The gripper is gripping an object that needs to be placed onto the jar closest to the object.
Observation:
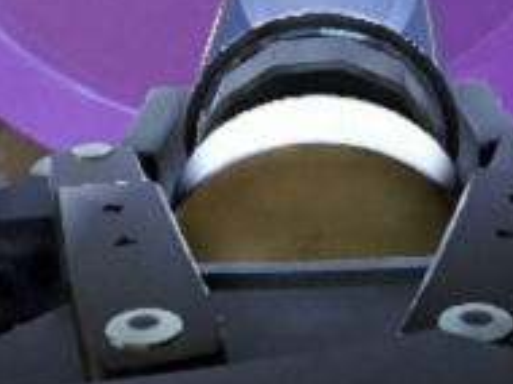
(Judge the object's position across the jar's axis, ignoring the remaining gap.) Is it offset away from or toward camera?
Away
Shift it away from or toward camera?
Toward
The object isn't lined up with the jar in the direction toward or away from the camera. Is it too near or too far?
Too far
